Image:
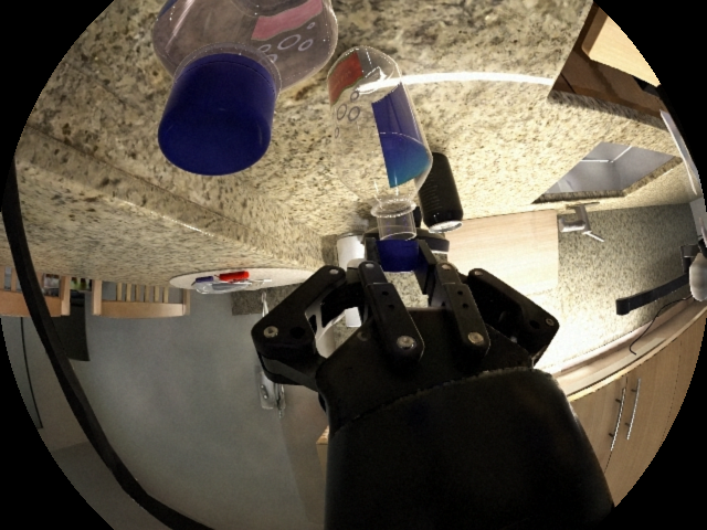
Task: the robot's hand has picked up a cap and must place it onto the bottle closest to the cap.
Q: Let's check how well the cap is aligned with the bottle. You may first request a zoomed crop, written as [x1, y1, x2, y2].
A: [340, 190, 460, 310]
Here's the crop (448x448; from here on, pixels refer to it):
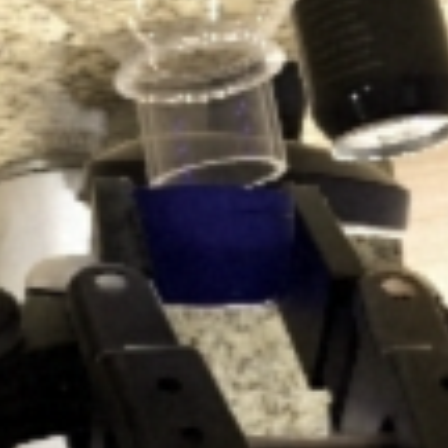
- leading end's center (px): (209, 193)
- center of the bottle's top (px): (218, 178)
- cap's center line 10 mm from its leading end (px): (208, 249)
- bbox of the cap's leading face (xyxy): [126, 184, 293, 201]
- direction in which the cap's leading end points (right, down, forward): [0.03, -1.00, 0.00]
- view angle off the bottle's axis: 76°
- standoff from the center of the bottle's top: 3.1 mm
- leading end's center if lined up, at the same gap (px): (221, 194)
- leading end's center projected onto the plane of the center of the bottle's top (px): (207, 176)

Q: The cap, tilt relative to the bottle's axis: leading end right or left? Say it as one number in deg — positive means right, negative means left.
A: 10

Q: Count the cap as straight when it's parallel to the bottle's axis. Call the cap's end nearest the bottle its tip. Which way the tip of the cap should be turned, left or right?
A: It should be turned to the left.

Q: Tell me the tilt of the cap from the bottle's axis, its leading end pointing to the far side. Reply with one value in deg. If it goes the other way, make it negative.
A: -7

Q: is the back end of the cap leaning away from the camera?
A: yes

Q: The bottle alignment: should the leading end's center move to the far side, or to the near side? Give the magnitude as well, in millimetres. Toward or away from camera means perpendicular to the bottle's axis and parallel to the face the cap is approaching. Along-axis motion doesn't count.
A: Can't tell exactly from this view: probably between 2.0 mm to the near side and 11.0 mm to the far side. A closer look or another angle would help.
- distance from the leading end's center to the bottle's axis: 3.0 mm
